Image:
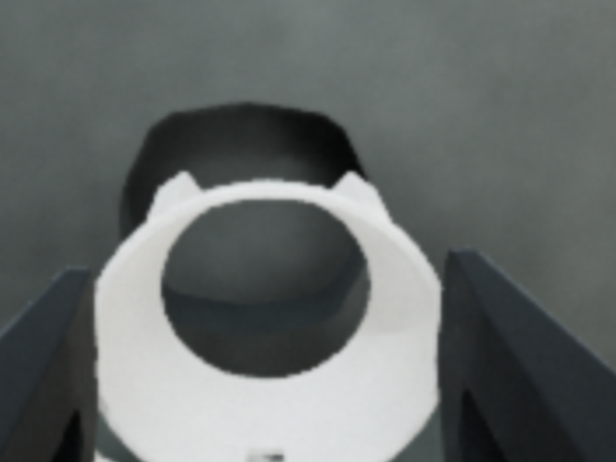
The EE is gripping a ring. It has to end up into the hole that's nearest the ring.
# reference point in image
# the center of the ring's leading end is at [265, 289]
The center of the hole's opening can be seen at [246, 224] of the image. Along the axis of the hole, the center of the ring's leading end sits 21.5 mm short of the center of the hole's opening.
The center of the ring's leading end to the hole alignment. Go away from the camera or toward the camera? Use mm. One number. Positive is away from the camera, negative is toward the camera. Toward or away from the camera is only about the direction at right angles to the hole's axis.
0.2

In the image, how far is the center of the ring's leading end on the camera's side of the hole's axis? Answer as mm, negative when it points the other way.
0.2
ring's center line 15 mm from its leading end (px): [267, 345]
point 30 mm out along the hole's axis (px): [243, 323]
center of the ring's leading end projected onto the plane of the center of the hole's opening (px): [264, 223]
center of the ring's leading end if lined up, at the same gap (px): [244, 291]
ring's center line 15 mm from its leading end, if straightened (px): [266, 349]
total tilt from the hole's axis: 2°
